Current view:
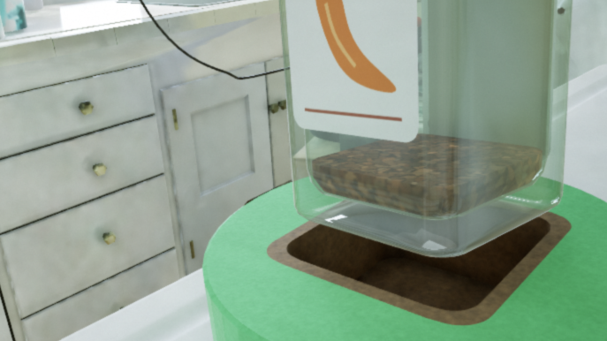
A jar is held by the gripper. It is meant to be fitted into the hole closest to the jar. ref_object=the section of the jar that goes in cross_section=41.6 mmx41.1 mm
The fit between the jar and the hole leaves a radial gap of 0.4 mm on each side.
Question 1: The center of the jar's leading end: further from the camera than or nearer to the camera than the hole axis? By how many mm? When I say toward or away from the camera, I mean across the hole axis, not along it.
further, 1.5 mm
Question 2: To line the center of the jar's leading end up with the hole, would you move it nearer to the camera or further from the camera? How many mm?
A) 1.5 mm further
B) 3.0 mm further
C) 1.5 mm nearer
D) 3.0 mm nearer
C
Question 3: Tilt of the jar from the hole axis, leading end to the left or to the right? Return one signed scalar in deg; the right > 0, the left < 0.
1
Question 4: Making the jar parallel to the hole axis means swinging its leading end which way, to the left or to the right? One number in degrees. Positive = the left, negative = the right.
1
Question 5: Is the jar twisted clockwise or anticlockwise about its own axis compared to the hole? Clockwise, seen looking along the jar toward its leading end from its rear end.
clockwise
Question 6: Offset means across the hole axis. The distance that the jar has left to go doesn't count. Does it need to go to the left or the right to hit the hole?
left
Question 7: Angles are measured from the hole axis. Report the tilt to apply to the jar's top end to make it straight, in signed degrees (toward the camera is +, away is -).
+7°
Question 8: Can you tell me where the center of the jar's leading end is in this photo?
(425, 212)
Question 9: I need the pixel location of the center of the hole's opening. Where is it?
(418, 235)
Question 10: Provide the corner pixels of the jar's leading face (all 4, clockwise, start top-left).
(287, 218), (409, 176), (568, 206), (448, 268)
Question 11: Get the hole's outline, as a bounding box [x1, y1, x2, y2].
[274, 182, 559, 319]
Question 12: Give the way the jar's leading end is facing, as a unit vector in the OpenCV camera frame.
[0.07, 0.96, 0.27]
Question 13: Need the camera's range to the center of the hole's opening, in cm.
12.9 cm
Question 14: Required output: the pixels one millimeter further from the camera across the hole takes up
2.2
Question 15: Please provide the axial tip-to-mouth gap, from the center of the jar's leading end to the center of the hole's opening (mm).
4.7 mm
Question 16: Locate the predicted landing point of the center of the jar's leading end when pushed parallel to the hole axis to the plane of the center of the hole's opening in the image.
(425, 232)
